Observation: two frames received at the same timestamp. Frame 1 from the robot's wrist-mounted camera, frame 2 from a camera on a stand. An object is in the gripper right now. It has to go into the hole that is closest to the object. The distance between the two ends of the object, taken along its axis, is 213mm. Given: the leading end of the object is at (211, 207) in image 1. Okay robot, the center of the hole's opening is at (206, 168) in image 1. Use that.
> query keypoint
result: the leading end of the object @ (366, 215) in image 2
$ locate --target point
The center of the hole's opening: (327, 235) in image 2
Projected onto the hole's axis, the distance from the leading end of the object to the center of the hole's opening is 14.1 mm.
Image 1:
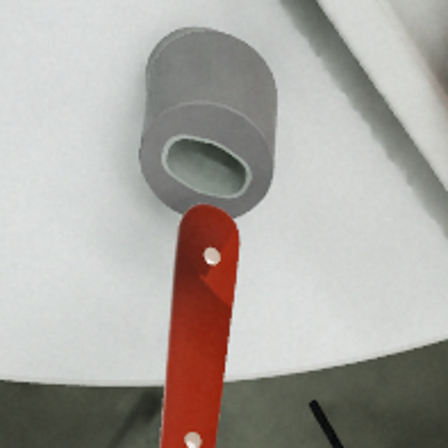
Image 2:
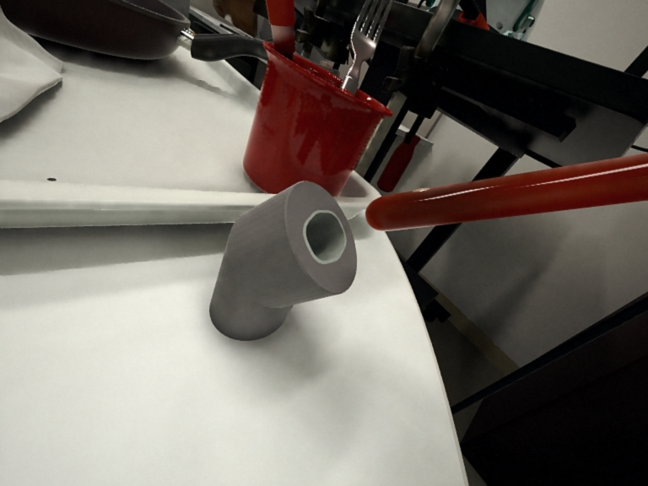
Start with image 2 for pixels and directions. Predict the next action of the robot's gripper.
Tilt the object's back end 14° up in the image and 5° towards the camera, pivoting on its leading end. Move the object 2.0 mm towards the camera. Then guide it straight in.
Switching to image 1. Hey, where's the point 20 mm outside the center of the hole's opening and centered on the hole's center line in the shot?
(201, 224)
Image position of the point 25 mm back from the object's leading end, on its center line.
(203, 295)
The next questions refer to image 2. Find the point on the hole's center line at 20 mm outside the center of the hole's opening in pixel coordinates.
(384, 213)
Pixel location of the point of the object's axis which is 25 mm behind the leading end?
(459, 202)
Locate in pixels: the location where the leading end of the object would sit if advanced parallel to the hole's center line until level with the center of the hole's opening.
(328, 230)
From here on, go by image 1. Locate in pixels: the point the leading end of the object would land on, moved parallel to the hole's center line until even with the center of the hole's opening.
(215, 168)
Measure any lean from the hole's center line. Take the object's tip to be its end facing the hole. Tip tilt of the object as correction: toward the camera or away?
As correction, the tip should be tilted 14° away from the camera.
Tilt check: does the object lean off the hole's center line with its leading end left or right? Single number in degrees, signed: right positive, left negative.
1
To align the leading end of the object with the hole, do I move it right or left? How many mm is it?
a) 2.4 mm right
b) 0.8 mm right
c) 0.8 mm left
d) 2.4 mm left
d
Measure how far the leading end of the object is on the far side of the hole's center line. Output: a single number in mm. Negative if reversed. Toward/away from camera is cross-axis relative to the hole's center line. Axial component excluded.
-0.4
